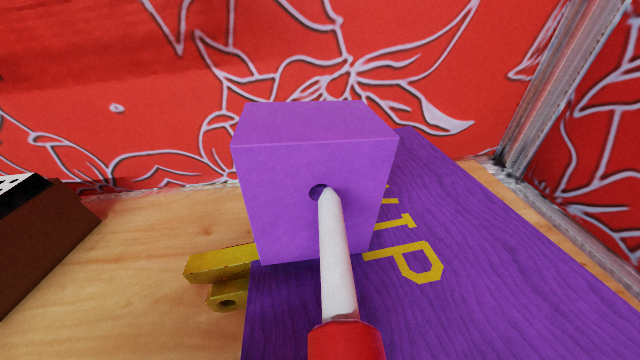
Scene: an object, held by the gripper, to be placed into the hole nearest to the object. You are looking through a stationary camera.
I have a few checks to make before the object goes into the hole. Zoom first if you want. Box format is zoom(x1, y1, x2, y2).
zoom(240, 110, 390, 260)
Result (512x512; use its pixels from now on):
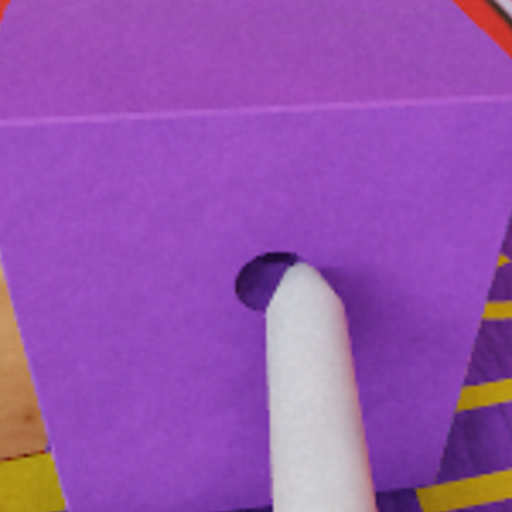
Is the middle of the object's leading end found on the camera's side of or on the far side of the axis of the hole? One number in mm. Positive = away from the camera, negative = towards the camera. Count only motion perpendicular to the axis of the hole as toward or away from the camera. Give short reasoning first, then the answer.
Leading end at (301, 275), hole at (274, 283)
Gap along the axis ≈ 5.1 mm
Pushed straight in, it lands at (292, 246)
Its miss has a component of 30.5 px towards the camera
Scale that way ≈ 6.53 px/mm
Offset = 30.5 / 6.53 = 4.7 mm
=> -4.7
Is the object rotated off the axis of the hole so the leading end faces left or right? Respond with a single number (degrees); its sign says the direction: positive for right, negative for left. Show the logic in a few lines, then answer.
Leading end at (301, 275)
20 mm back along its center line: (316, 429)
If it were straight, that would be at (345, 425)
The difference has a component of 28.7 px left
At about 11.63 px/mm, that's 28.7 / 11.63 = 2.5 mm
Its rear end leans asin(2.5 / 20) = 7° that way, so its leading end points right
=> +7
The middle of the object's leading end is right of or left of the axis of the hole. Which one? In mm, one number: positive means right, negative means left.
+3.1
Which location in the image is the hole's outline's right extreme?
(313, 272)
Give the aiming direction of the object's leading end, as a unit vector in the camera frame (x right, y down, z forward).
[-0.03, -0.62, 0.78]
